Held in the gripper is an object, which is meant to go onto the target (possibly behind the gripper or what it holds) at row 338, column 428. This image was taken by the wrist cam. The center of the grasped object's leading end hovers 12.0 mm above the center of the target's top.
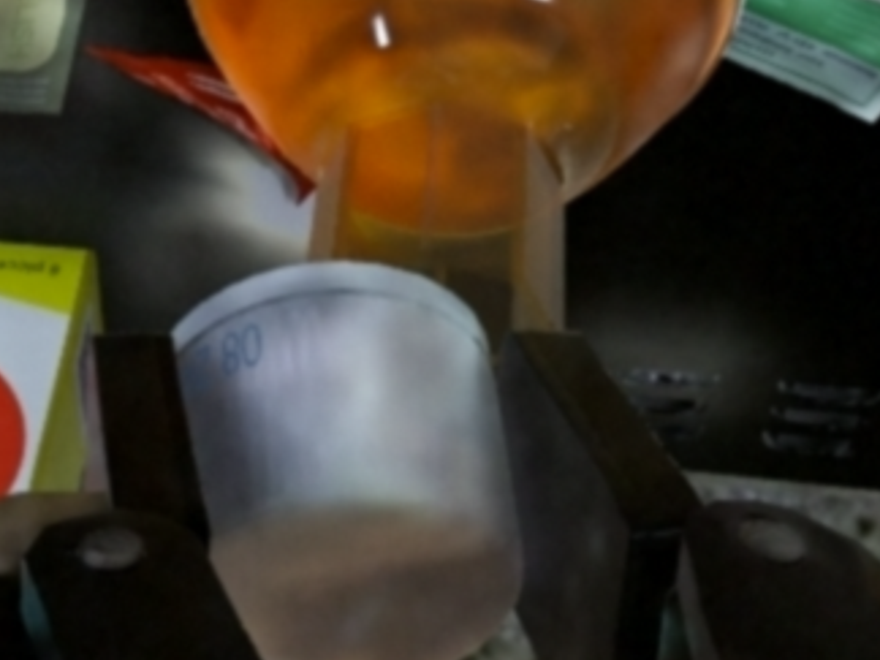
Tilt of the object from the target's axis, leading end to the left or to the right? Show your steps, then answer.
Leading end at (321, 376)
20 mm back along its center line: (342, 560)
If it were straight, that would be at (302, 562)
The difference has a component of 39.7 px to the right
At about 12.0 px/mm, that's 39.7 / 12.0 = 3.3 mm
Its back end leans asin(3.3 / 20) = 9° that way, so its leading end points to the left
Final answer: left
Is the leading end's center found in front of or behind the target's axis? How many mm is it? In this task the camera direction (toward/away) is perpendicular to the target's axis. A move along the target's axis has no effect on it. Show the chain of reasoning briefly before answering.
Leading end at (321, 376), target at (428, 338)
Gap along the axis ≈ 12.0 mm
Pushed straight on, it lands at (330, 279)
Its miss has a component of 51.2 px toward the viewer
Scale that way ≈ 6.81 px/mm
Offset = 51.2 / 6.81 = 7.5 mm
Final answer: in front, 7.5 mm
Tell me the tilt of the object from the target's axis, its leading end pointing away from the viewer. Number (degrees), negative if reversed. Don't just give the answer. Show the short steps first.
If it were straight, the object would be seen about 51° from end-on
It's seen about 50° from end-on
Its back end leans 51 - 50 = 1° toward the viewer, so its leading end points away from the viewer
Final answer: +1
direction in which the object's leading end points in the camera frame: [-0.03, -0.68, 0.74]
